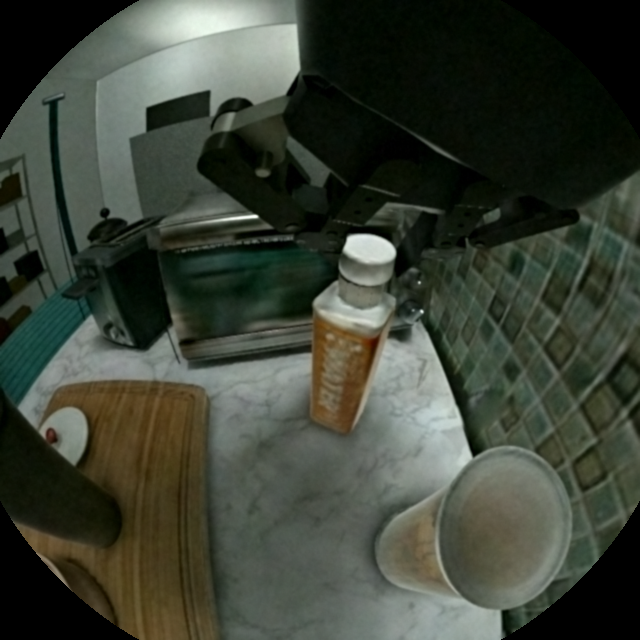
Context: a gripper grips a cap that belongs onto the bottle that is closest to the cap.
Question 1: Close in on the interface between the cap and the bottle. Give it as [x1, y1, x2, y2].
[320, 220, 420, 320]
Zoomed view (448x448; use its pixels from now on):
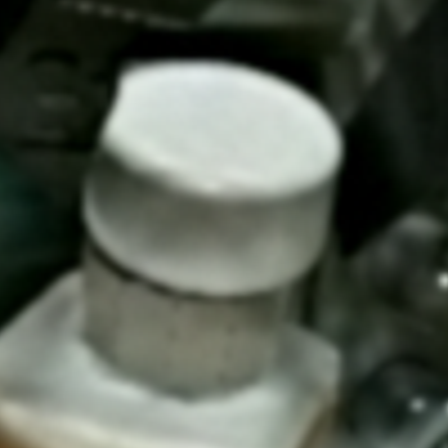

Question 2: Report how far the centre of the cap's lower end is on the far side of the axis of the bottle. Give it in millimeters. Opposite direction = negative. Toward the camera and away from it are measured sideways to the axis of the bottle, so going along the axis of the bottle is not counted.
+1.9

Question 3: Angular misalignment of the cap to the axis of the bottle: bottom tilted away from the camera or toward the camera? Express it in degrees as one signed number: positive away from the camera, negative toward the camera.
+11.0

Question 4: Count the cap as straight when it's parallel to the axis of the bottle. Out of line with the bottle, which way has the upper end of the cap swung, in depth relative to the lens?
Toward the lens
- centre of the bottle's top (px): (190, 249)
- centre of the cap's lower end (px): (204, 221)
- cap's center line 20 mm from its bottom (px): (220, 123)
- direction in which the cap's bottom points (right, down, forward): [-0.02, 0.67, 0.74]
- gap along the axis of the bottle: 5.1 mm
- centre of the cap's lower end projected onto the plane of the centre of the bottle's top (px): (200, 246)
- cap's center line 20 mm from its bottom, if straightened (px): (220, 113)
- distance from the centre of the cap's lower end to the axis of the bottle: 2.5 mm
